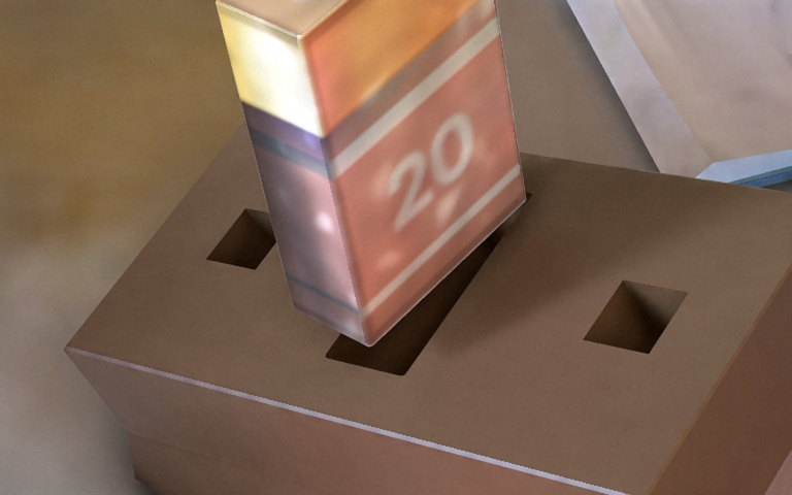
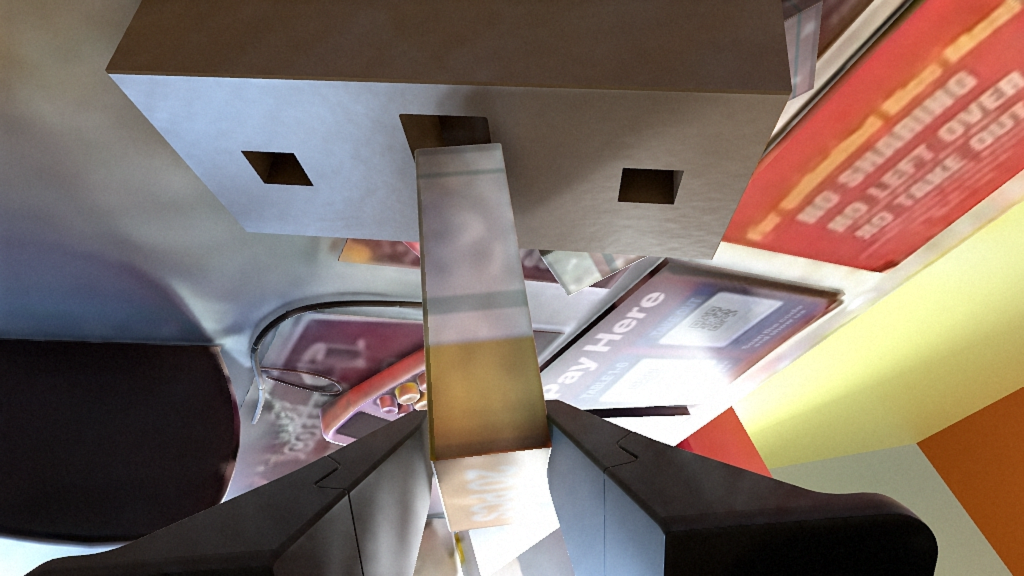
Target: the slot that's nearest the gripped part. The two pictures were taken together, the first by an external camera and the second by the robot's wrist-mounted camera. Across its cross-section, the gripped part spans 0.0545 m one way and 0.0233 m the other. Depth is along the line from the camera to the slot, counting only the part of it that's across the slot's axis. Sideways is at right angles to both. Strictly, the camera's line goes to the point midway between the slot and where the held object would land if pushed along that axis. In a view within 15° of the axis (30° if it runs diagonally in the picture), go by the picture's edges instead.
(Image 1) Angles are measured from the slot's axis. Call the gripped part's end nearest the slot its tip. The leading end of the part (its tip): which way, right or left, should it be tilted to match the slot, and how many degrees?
Right, 15°
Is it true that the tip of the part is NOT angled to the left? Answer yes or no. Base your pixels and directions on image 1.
no
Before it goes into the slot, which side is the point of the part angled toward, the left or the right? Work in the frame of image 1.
It's angled toward the left.
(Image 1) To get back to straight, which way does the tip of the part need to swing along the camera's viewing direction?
Toward the camera
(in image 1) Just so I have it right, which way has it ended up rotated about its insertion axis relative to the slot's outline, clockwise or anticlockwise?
Clockwise
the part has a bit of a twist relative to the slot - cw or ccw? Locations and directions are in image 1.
cw
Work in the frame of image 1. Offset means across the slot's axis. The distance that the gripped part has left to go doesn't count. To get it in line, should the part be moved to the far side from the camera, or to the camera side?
To the far side from the camera, 4.1 mm.
